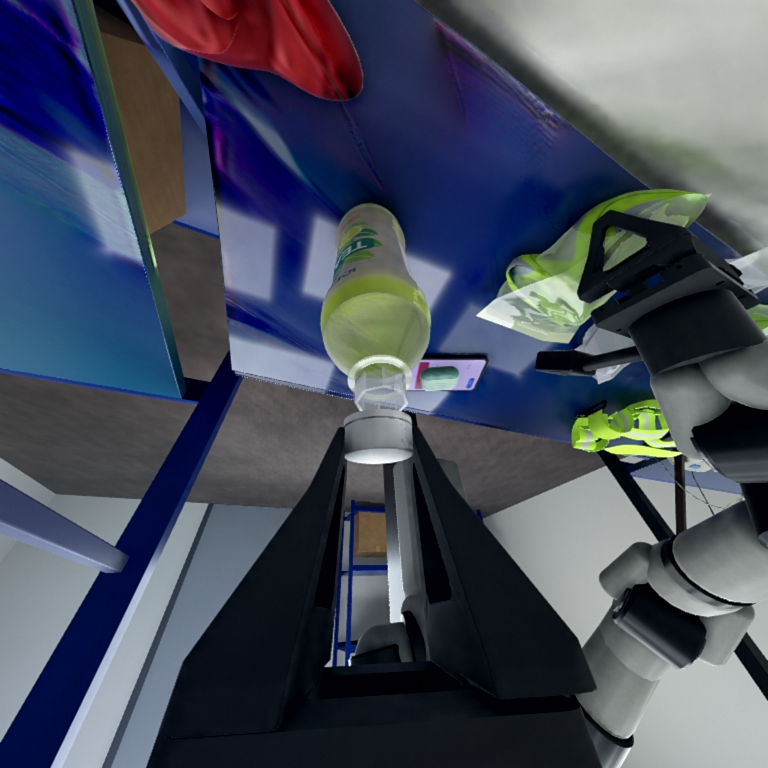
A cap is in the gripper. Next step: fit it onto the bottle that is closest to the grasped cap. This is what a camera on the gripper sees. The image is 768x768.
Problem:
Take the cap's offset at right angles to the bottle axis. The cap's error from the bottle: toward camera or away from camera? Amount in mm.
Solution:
Away from camera, 6.9 mm.
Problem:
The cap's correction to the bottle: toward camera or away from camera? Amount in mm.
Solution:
Toward camera, 6.9 mm.
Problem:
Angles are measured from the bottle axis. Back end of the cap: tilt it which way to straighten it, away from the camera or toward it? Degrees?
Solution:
Toward the camera, 14°
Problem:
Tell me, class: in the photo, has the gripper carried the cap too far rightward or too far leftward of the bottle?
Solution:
It has carried it too far leftward.
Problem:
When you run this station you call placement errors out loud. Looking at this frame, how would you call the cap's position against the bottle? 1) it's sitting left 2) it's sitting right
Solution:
1
